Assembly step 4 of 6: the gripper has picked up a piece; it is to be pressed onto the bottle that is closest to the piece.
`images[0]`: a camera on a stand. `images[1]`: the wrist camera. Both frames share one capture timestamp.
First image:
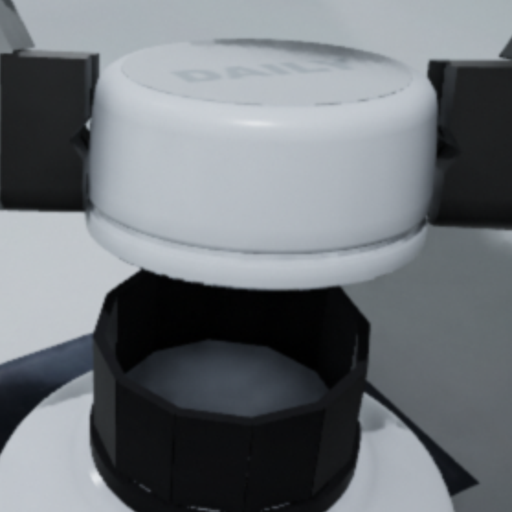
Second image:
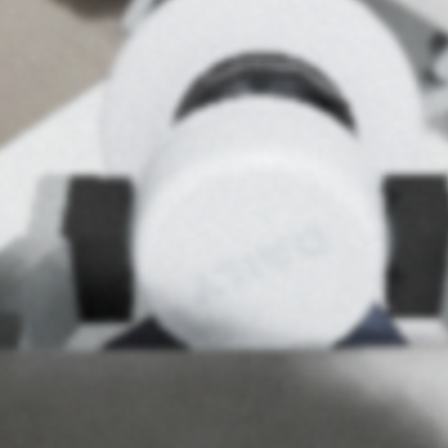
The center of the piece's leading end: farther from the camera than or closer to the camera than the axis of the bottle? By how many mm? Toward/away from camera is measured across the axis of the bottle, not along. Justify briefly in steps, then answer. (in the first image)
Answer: The first image: leading end at (251, 226), bottle at (231, 329)
The second image: leading end at (258, 208), bottle at (265, 165)
Let g be the gap along the axis, d the offset away from the first image's camera, and s the offset to the right in the first image
s ≈ 1.3 mm
In the first image it looks 12.5 mm out along the axis: 0.78 g + 0.62 d = 12.5
In the second image it looks 6.9 mm out along the axis: 0.21 g + 0.97 d - 0.14 s = 6.9
Solving: g = 12.3 mm, d = 4.6 mm
=> Farther, 4.6 mm
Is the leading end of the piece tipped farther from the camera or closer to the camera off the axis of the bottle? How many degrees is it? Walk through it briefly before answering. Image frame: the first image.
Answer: Leading end at (251, 226)
10 mm back along its center line: (258, 145)
If it were straight, that would be at (258, 153)
The difference has a component of 10.6 px farther from the camera
At about 4.42 px/mm, that's 10.6 / 4.42 = 2.4 mm
Its back end leans asin(2.4 / 10) = 14° that way, so its leading end points closer to the camera
=> Closer, 14 degrees
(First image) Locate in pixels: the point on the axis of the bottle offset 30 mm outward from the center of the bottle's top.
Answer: (250, 112)
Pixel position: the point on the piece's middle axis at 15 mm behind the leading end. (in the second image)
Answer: (259, 255)
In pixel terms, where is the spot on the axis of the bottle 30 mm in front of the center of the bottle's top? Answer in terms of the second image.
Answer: (270, 208)
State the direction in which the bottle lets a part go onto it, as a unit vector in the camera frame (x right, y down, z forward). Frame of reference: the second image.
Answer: [-0.07, -0.19, 0.98]
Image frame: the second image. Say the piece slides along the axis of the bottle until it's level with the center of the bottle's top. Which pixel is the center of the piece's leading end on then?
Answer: (256, 190)
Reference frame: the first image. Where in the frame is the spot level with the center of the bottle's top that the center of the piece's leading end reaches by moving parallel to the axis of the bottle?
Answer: (244, 308)
